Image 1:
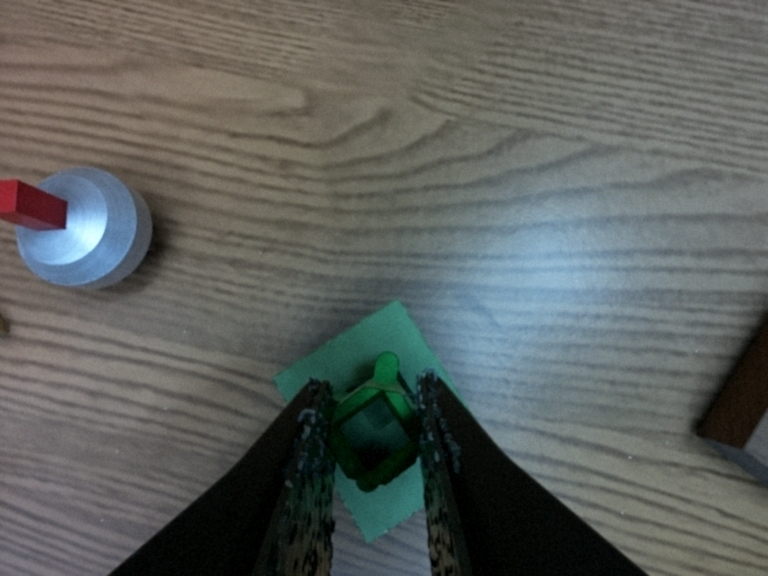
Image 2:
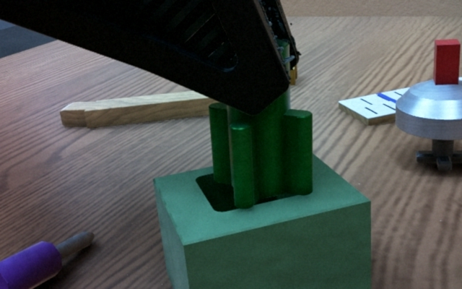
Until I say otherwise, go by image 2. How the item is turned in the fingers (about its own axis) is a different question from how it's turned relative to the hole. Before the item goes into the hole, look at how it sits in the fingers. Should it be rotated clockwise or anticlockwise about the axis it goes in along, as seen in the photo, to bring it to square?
It should be rotated clockwise.
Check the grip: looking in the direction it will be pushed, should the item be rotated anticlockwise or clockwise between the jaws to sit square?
It should be rotated clockwise between the jaws.
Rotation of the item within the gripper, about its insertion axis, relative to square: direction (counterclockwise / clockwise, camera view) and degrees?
counterclockwise, 32°
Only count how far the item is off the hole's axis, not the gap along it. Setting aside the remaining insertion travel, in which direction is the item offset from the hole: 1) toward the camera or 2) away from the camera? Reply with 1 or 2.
1
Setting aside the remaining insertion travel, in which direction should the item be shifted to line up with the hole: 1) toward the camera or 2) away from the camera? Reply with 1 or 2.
2
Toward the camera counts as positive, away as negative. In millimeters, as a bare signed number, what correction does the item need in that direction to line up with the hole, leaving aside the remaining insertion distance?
-2.2
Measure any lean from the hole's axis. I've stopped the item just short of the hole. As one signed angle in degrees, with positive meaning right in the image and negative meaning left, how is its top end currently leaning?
2°
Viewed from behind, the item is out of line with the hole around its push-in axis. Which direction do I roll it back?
Clockwise
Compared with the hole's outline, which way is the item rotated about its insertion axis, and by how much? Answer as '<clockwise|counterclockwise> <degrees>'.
counterclockwise 3
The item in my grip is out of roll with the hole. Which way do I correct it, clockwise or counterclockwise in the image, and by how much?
Clockwise, by 3°.
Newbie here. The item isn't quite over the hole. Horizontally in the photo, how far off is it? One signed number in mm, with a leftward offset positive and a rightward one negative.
-5.0 mm
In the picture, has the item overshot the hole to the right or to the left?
It has overshot to the right.
